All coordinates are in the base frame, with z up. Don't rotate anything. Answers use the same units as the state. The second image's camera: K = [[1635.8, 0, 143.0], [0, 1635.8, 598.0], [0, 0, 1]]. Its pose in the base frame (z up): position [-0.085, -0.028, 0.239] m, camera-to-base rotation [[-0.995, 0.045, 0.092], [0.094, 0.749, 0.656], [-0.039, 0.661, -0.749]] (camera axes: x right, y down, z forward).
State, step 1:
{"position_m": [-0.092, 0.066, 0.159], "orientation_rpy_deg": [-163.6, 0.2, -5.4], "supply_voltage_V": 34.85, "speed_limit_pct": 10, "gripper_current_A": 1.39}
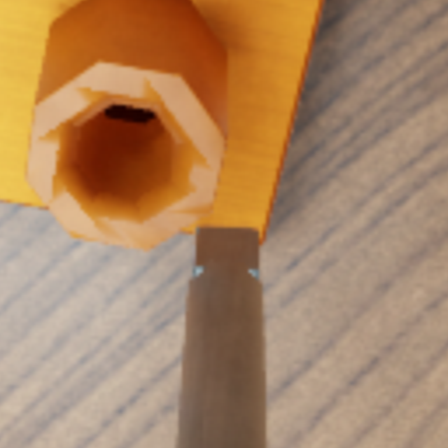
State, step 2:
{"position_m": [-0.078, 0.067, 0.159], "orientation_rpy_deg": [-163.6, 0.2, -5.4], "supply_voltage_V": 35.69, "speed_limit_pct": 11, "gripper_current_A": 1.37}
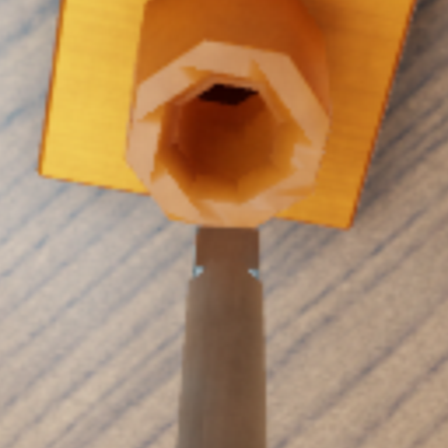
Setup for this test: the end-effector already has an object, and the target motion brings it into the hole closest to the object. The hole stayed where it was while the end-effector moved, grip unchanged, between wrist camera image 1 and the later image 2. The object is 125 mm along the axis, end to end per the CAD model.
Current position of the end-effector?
[-0.078, 0.067, 0.159]
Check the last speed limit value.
11%
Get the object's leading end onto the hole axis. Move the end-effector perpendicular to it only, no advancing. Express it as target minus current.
[-0.001, -0.007, 0.000]
